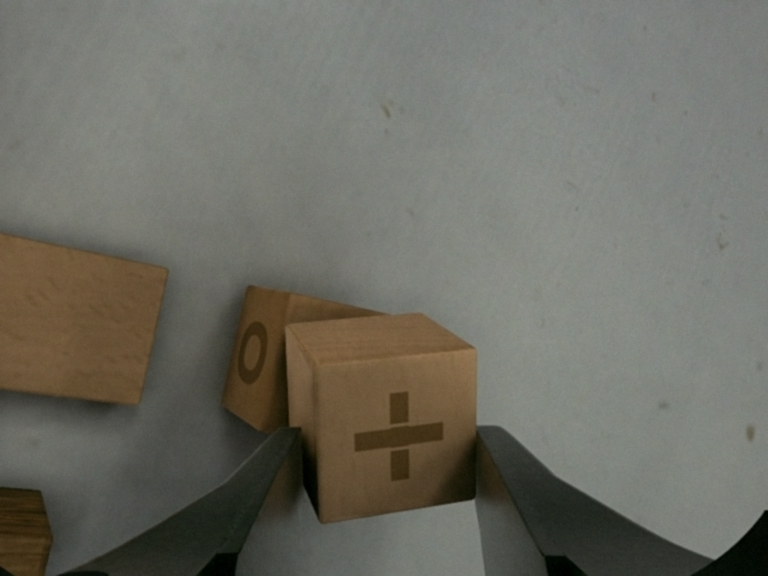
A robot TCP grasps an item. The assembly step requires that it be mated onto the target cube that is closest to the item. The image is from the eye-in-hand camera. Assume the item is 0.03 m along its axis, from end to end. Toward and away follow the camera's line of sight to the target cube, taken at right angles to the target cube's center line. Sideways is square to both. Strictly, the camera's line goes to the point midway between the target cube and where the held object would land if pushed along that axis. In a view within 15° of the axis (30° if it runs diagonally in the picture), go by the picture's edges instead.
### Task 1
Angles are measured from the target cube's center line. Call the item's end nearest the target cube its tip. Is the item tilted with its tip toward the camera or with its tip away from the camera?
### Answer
It's tilted 7.6° with its tip away from the camera.

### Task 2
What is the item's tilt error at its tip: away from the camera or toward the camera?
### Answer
The tip is off by 7.6° away from the camera.

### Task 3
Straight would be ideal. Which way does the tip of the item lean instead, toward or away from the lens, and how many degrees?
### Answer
Away from the lens, 7.6°

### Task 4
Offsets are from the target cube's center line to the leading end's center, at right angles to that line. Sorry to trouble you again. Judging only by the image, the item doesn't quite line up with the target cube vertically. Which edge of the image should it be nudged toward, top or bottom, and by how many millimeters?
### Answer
Top, 0.9 mm

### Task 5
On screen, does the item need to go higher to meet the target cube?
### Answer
Yes

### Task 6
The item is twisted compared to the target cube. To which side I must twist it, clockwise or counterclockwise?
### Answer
Clockwise

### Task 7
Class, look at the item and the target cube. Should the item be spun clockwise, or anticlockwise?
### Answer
clockwise

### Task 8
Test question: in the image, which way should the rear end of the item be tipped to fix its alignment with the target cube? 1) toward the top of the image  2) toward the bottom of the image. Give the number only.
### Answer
1

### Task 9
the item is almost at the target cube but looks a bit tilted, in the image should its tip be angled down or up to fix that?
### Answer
its tip should be angled down.

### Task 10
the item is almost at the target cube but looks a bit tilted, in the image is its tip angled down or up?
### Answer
its tip is angled up.

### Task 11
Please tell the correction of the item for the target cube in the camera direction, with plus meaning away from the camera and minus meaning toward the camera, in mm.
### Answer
-2.4 mm
